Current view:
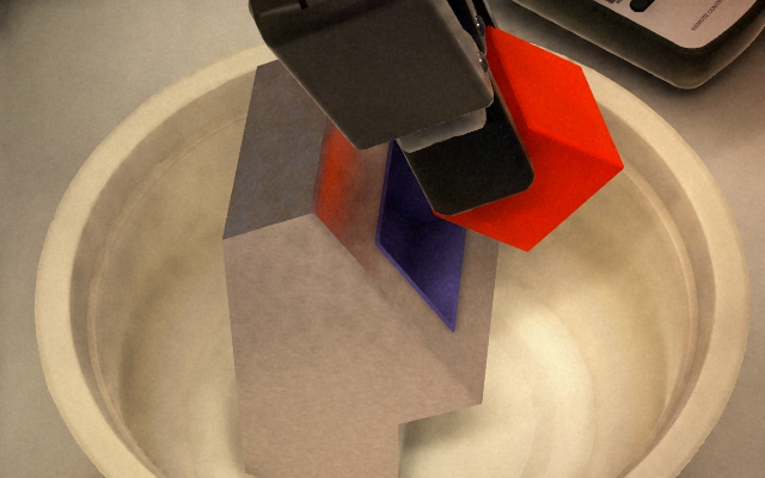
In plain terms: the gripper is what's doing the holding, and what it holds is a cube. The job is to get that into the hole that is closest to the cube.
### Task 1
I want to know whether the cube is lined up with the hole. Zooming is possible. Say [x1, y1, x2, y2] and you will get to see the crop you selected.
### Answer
[240, 0, 690, 450]
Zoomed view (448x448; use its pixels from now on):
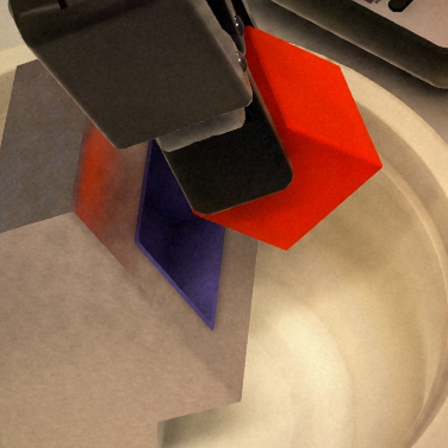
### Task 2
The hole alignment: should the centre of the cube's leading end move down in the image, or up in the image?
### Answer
down
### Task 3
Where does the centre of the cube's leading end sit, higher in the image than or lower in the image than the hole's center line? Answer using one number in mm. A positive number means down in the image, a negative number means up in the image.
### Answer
-7.3
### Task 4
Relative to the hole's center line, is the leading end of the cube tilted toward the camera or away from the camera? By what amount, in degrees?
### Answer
away, 3°
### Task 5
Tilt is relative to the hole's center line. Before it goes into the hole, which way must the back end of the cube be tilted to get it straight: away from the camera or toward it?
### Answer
The back end must be tilted 3° away from the camera.
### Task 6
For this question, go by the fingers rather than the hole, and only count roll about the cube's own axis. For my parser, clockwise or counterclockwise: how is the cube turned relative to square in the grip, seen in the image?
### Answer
counterclockwise
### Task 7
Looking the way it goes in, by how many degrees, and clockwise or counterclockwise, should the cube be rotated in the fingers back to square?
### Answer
It should be rotated 13° clockwise back to square.
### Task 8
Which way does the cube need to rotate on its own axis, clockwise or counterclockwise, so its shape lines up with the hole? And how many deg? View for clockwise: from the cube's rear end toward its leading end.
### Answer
clockwise, 15°
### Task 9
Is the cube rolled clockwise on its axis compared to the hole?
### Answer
no
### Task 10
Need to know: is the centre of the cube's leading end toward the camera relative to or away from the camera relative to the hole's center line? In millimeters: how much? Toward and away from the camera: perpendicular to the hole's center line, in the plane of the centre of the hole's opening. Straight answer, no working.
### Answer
toward, 2.4 mm
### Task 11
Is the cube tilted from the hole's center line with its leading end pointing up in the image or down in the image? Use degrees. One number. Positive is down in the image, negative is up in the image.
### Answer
23
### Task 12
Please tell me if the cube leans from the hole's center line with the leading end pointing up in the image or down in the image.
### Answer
down
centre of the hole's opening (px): (182, 227)
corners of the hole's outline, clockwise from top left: (154, 132), (223, 215), (210, 322), (138, 240)
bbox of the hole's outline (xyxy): [138, 132, 223, 322]
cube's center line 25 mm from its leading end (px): (302, 109)
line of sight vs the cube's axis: 65°
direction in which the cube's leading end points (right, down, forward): [-0.66, 0.59, 0.47]
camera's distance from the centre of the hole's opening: 50.0 cm
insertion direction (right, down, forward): [-0.85, 0.25, 0.46]
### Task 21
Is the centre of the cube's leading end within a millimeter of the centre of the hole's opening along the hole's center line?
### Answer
no
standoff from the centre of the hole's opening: 13.2 mm
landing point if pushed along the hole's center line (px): (168, 196)
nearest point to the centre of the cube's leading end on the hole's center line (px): (235, 212)
